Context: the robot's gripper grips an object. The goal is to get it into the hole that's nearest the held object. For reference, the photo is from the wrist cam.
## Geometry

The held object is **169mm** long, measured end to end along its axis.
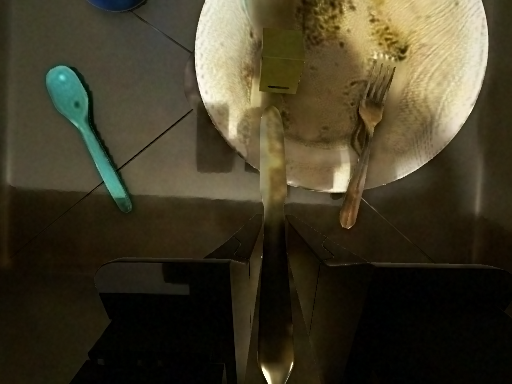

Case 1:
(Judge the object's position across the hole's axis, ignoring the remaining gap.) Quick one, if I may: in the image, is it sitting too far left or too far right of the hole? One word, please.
left
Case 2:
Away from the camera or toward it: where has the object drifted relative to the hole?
Toward it
